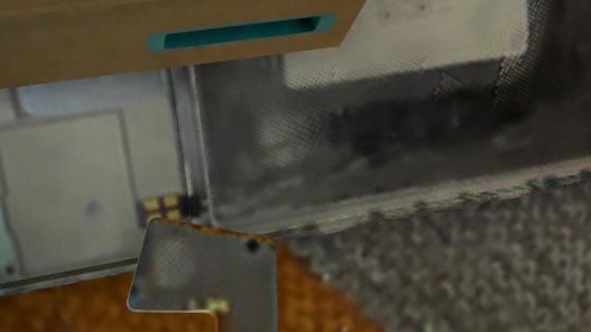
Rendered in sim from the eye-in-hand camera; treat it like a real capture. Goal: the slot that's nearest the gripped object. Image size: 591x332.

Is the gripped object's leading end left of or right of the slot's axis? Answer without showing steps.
Left
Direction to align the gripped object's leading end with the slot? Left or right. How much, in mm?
8.1 mm right
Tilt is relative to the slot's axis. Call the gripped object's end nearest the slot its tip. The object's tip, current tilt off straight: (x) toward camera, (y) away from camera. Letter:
y
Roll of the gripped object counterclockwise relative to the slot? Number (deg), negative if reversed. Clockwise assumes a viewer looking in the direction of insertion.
-6
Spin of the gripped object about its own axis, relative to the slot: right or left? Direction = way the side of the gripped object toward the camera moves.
Right
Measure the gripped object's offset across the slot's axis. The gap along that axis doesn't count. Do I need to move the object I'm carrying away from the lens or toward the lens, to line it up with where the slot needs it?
I need to move it toward the lens.
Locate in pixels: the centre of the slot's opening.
(242, 32)
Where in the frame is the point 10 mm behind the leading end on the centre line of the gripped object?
(205, 309)
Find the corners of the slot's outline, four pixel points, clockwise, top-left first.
(165, 34), (321, 15), (314, 31), (163, 49)
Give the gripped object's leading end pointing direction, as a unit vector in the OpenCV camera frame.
[0.02, -0.95, 0.31]
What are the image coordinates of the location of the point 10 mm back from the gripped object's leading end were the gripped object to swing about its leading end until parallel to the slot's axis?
(223, 308)
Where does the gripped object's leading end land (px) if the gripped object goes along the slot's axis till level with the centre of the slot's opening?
(179, 57)
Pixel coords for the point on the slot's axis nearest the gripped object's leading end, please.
(277, 203)
